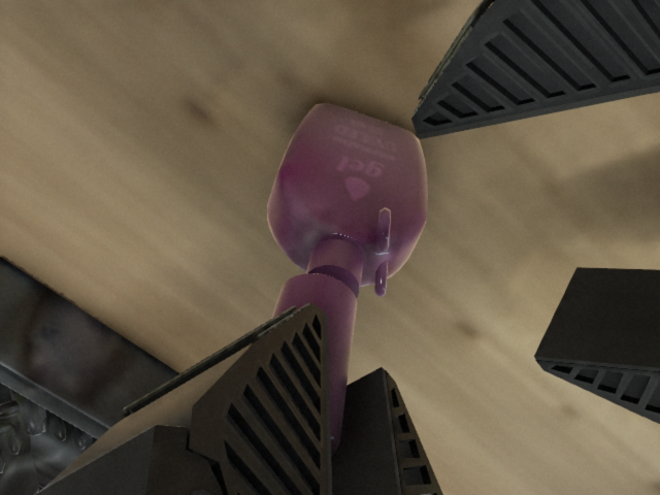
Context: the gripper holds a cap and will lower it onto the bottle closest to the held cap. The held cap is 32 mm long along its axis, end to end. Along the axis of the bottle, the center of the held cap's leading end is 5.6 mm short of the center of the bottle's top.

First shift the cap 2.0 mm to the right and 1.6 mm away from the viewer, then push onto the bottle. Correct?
Not yet. Swing the cap's tail end 9° toward the viewer, pivoting on its leading end. Then make that move, and guide it straight on.
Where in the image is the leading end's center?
[319, 297]
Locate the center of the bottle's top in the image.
[331, 287]
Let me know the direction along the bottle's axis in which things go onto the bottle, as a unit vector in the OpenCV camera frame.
[0.13, -0.60, 0.79]
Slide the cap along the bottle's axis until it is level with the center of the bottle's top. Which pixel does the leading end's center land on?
[323, 279]
